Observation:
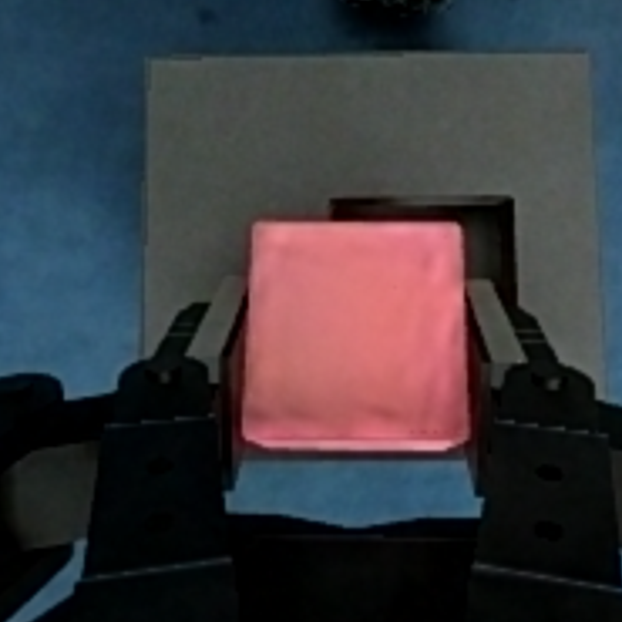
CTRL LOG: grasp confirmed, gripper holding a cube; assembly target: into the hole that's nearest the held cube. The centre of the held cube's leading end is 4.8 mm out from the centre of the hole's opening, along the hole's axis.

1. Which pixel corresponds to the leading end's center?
(355, 357)
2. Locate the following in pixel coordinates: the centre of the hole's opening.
(422, 290)
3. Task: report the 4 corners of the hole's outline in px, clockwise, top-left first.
(327, 197), (514, 195), (521, 386), (329, 387)
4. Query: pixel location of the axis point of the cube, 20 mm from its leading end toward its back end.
(356, 341)
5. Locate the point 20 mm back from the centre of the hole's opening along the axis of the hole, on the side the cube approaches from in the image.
(429, 290)
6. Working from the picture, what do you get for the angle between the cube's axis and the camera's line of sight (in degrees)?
8.2
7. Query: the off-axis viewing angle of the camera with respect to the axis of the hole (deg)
3.8
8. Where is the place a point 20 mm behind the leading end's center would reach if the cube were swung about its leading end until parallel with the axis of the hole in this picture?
(354, 367)
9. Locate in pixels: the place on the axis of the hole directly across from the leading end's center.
(424, 290)
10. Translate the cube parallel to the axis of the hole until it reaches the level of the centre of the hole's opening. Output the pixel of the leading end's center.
(356, 355)
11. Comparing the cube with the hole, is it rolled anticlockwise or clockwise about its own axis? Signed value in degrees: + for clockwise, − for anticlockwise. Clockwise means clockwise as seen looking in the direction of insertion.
1.1
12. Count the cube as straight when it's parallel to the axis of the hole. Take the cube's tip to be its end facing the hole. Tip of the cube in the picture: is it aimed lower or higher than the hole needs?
lower
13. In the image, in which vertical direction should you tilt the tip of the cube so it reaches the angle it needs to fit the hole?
Up
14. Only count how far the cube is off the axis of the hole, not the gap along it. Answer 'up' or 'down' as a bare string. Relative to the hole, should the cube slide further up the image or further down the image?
up
